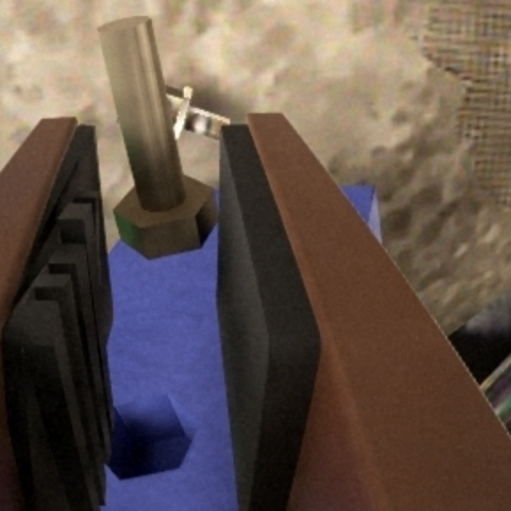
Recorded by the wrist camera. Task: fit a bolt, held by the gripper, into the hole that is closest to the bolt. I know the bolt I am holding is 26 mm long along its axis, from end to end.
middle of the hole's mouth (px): (144, 435)
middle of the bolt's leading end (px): (170, 230)
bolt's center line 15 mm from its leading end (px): (144, 118)
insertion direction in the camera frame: [0.28, 0.85, 0.45]
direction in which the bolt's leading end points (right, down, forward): [0.19, 0.87, 0.46]
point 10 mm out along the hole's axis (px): (124, 397)
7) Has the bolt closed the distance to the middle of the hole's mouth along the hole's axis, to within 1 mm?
no
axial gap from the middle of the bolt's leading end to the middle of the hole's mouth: 35.3 mm
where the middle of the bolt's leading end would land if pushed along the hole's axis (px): (230, 406)
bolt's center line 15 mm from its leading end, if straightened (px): (133, 121)
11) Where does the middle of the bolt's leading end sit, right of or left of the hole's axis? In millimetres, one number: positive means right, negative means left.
14.5
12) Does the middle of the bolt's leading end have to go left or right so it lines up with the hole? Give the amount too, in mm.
14.5 mm left
